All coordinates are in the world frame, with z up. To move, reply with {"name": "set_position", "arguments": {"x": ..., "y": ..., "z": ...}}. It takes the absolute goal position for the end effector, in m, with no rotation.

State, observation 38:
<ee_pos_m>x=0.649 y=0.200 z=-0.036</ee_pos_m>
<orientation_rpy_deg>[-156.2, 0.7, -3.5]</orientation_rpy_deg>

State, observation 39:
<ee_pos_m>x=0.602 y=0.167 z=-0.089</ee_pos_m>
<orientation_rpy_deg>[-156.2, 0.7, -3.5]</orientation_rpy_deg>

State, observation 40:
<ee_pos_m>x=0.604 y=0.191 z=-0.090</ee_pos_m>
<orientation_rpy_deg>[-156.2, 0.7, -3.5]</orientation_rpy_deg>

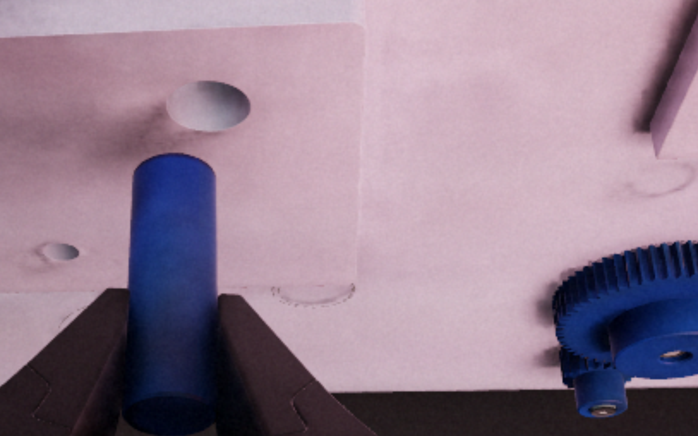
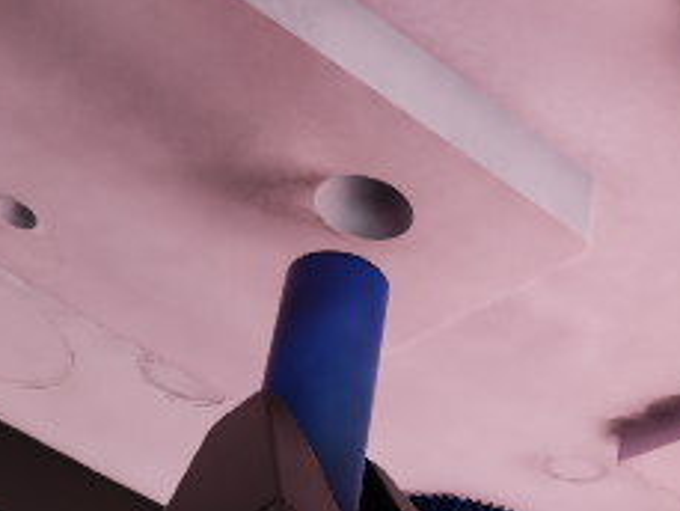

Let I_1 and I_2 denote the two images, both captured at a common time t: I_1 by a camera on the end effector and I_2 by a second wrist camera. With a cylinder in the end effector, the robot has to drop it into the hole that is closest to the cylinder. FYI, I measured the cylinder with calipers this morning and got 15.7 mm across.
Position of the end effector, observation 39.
x=0.602 y=0.167 z=-0.089
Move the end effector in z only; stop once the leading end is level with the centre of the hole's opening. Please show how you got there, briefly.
Now at x=0.604 y=0.191 z=-0.090
Move by x=0.000 y=0.000 z=-0.022
x: 0.604 + 0.000 = 0.604
y: 0.191 + 0.000 = 0.191
z: -0.090 - 0.022 = -0.112
Answer: {"name": "set_position", "arguments": {"x": 0.604, "y": 0.191, "z": -0.112}}
